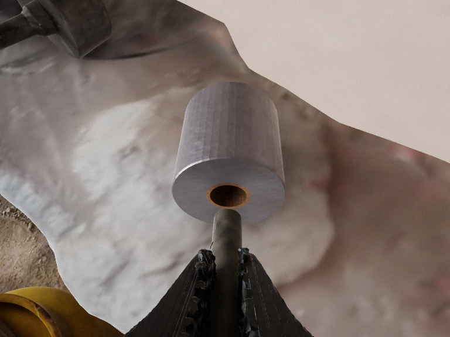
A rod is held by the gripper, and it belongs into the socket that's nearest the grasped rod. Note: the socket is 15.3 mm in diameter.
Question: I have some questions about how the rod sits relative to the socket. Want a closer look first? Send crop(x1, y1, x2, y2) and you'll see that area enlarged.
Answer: crop(180, 140, 350, 310)
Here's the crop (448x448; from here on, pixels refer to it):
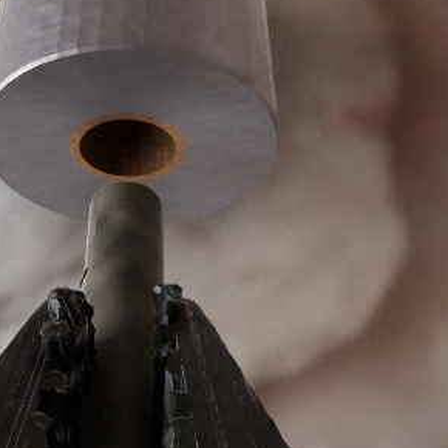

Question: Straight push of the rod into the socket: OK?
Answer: No. Swing the rod's rear end 14.1° to the far side, pivoting on its leading end. Then guide it straight in.

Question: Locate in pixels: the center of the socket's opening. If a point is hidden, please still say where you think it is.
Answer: [127, 149]

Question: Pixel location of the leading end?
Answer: [126, 206]

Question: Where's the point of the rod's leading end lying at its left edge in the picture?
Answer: [90, 204]

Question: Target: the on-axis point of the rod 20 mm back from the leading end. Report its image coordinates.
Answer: [122, 313]

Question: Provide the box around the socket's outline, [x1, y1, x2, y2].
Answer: [79, 119, 176, 176]

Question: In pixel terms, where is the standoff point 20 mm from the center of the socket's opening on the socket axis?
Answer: [123, 262]

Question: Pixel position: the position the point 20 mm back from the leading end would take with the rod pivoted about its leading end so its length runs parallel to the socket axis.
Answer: [121, 333]

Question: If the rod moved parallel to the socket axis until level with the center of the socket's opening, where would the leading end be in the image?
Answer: [128, 147]
